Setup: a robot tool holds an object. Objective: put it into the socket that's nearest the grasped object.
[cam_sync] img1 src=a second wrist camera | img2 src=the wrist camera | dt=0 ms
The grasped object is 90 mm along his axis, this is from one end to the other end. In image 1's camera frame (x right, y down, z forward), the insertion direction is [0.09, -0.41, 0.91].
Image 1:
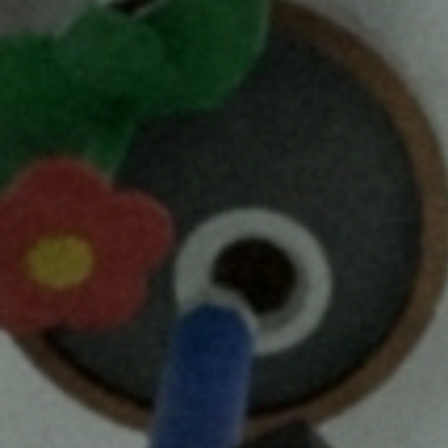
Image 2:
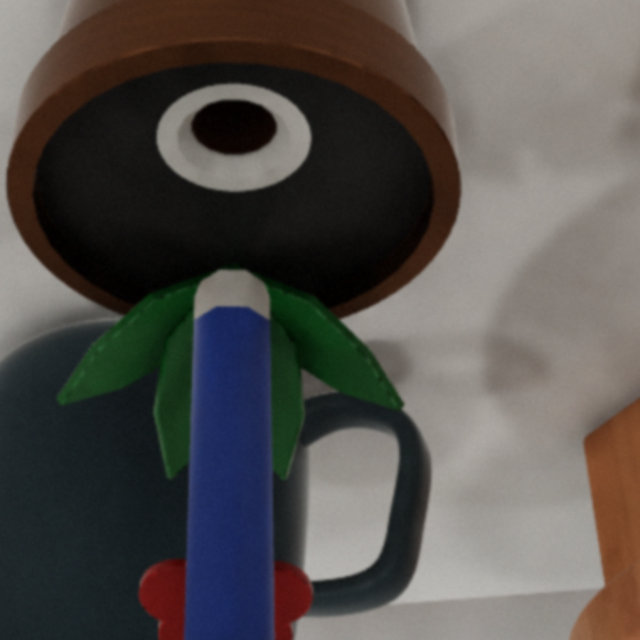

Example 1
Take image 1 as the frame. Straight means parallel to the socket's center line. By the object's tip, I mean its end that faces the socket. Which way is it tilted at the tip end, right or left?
left

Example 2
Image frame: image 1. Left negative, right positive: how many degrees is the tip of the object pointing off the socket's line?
-2°

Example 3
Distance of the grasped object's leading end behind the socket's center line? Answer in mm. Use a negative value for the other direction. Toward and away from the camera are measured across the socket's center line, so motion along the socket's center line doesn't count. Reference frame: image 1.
-3.4

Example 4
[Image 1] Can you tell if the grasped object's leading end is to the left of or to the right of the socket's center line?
left

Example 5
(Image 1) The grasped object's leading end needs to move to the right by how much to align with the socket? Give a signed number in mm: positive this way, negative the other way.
+3.6

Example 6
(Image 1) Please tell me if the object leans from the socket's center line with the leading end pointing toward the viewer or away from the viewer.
toward

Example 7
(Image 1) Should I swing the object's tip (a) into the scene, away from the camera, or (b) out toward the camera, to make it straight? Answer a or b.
a
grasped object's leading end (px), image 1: [216, 316]
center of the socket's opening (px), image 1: [252, 282]
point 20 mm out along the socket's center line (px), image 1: [239, 339]
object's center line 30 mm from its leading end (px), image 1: [195, 430]
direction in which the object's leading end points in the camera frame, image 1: [0.08, -0.45, 0.89]
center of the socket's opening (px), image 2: [233, 140]
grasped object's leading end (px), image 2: [232, 288]
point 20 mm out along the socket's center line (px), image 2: [231, 252]
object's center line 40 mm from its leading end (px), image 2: [230, 555]
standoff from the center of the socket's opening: 22.4 mm
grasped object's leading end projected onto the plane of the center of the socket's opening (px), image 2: [234, 164]
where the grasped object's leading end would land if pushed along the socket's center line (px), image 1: [232, 254]
